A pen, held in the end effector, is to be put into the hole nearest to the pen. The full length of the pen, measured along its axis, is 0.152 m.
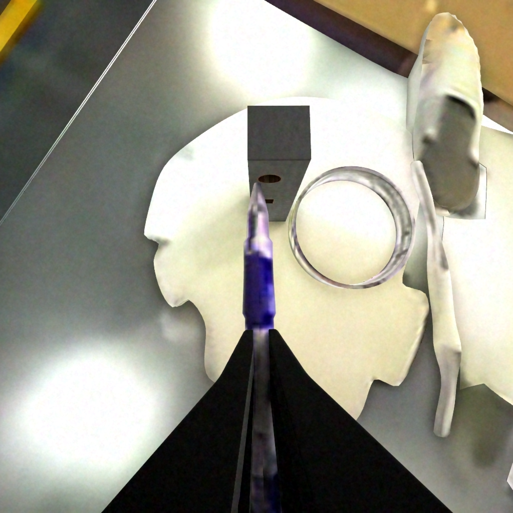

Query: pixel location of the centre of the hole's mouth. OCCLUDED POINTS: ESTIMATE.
(269, 179)

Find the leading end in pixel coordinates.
(257, 183)

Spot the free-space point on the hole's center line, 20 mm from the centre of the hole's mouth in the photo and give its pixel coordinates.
(270, 223)

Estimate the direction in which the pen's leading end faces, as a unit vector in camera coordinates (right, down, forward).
[-0.02, -0.98, 0.18]

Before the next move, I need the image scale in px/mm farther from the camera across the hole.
0.9

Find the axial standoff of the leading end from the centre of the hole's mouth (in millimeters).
3.5 mm

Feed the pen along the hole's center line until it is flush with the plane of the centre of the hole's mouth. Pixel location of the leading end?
(257, 175)

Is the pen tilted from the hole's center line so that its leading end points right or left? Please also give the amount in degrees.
left, 0.8°

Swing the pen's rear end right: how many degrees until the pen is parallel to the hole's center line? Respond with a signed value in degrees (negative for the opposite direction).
-0.8

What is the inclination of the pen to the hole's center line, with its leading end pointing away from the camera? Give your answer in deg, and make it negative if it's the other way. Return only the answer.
2.9

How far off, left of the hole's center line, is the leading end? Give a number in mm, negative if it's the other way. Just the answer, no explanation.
5.4

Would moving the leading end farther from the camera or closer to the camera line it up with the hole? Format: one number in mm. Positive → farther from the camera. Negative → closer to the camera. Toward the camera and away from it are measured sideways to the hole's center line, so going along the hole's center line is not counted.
3.9

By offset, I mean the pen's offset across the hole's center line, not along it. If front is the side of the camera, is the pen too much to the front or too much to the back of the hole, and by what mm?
Too much to the front, 3.9 mm.
